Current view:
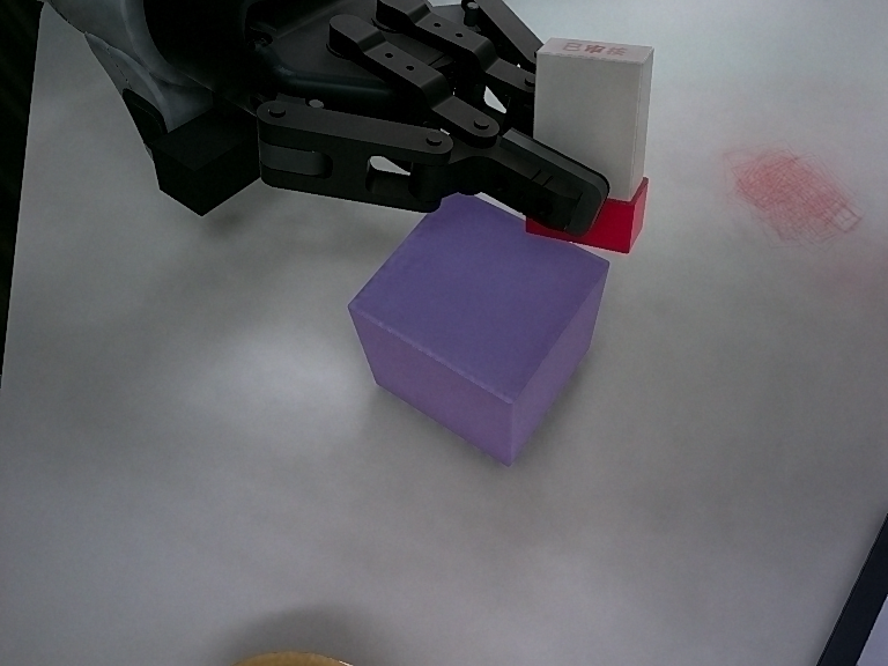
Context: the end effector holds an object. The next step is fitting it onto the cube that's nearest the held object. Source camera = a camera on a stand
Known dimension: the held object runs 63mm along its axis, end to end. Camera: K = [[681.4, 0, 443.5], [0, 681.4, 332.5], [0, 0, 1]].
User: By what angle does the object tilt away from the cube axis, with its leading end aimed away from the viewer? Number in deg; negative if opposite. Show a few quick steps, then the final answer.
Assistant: If it were straight, the object would be seen about 38° from end-on
It's seen about 56° from end-on
Its back end leans 56 - 38 = 18° away from the viewer, so its leading end points toward the viewer
So: -18
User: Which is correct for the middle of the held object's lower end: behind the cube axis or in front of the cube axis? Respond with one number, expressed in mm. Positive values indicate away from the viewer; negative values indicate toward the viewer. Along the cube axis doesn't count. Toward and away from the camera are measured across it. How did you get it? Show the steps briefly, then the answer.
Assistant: Leading end at (583, 229), cube at (478, 283)
Gap along the axis ≈ 9.3 mm
Pushed straight on, it lands at (580, 245)
Its miss has a component of 43.5 px away from the viewer
Scale that way ≈ 2.28 px/mm
Offset = 43.5 / 2.28 = 19.1 mm
So: 19.1
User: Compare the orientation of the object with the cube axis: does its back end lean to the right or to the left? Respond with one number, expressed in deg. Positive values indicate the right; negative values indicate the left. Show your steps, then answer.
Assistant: Leading end at (583, 229)
50 mm back along its center line: (591, 92)
If it were straight, that would be at (601, 123)
The difference has a component of 9.2 px to the left
At about 3.43 px/mm, that's 9.2 / 3.43 = 2.7 mm
Its back end leans asin(2.7 / 50) = 3° that way, so its leading end points to the right
So: -3
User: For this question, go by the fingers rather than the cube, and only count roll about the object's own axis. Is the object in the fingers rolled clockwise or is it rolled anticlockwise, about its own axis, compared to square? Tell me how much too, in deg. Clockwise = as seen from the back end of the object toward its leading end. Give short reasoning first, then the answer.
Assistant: Across its leading end, its midline runs from (534, 219) to (635, 240)
Square in the fingers, that would run from (536, 216) to (633, 243)
So it's rolled about 6° anticlockwise
So: Anticlockwise, 6 degrees
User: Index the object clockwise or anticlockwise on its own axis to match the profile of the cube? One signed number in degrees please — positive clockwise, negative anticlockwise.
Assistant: 9
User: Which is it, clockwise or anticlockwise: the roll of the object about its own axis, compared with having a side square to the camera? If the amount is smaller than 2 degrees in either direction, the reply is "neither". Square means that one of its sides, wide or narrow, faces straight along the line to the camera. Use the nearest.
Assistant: Clockwise
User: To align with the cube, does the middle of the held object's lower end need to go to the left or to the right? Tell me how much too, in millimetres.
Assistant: Left, 35.6 mm
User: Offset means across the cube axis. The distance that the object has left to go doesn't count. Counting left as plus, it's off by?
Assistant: -35.6 mm
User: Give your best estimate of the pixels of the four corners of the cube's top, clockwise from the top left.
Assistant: (451, 183), (612, 261), (511, 405), (345, 305)
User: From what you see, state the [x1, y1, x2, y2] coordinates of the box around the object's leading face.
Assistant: [524, 207, 642, 254]
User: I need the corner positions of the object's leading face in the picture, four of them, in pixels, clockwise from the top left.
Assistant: (542, 207), (642, 226), (628, 254), (524, 232)
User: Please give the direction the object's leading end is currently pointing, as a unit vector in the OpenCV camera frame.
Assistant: [0.09, 0.73, 0.68]
